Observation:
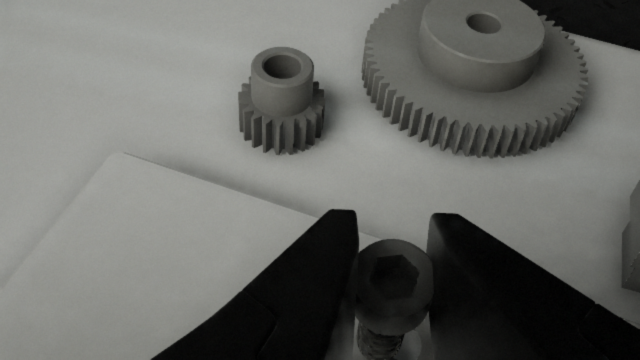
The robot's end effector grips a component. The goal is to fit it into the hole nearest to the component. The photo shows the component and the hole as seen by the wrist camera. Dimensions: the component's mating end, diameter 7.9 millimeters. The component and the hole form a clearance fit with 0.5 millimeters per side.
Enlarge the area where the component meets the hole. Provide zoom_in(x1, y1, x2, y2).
zoom_in(280, 160, 480, 360)
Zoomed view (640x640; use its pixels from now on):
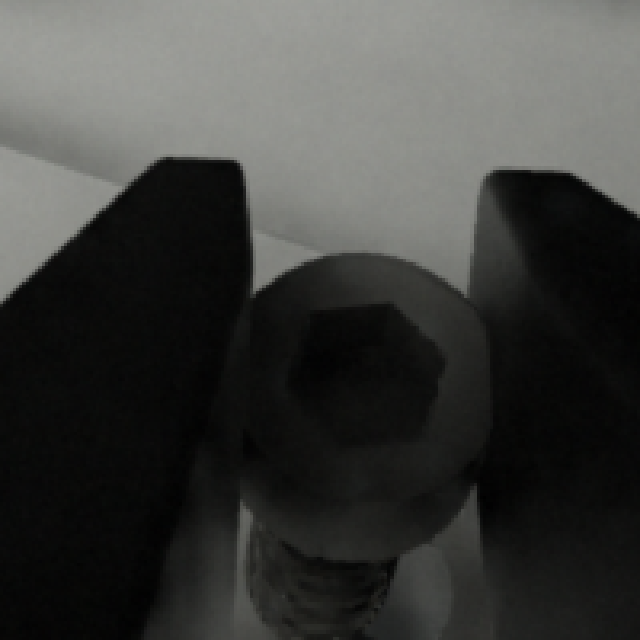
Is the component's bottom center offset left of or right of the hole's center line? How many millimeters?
left, 3.4 mm
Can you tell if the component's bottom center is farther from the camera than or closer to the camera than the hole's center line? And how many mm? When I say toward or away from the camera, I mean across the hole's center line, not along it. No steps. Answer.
closer, 5.1 mm
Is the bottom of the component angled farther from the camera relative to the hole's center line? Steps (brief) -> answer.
If it were straight, the component would be seen about 30° from end-on
It's seen about 19° from end-on
Its top leans 30 - 19 = 11° closer to the camera, so its bottom points farther from the camera
Answer: yes
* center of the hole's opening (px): (375, 586)
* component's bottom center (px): (315, 576)
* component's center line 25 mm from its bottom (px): (358, 400)
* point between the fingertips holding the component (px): (326, 267)
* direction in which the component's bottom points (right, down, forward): [-0.01, 0.51, 0.86]
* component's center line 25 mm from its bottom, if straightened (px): (378, 312)
